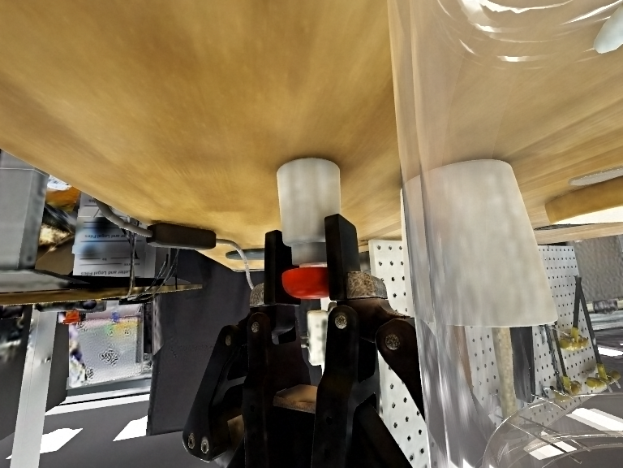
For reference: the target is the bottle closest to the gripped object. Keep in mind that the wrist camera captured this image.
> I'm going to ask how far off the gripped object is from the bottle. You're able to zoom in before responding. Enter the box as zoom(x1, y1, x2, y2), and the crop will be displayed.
zoom(260, 230, 360, 330)
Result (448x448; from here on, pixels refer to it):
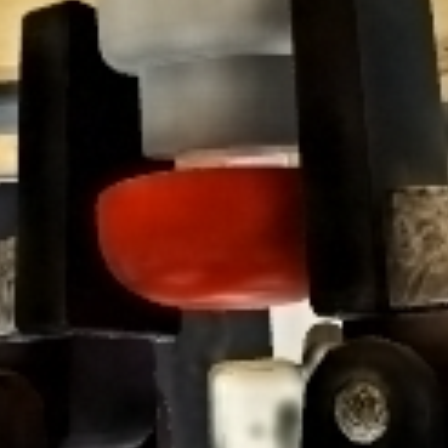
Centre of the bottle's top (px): (238, 153)
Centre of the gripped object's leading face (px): (233, 193)
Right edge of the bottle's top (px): (335, 147)
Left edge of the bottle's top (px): (141, 158)
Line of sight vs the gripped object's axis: 79°
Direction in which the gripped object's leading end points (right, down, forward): [-0.04, -0.94, 0.34]
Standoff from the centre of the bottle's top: 0.0046 m
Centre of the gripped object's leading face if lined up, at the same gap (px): (240, 193)
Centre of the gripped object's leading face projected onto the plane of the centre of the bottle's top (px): (230, 150)
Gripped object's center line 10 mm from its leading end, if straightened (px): (238, 286)
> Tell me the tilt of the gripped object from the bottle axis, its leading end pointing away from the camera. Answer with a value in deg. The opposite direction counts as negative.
10
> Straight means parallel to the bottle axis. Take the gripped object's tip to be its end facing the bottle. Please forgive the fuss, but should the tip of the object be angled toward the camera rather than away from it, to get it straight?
Yes
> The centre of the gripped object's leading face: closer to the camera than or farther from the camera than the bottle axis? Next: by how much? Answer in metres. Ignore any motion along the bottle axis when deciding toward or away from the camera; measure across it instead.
Unclear from this view: somewhere between 0.0200 m closer and 0.0100 m farther. I'd look again from closer, or from another side.
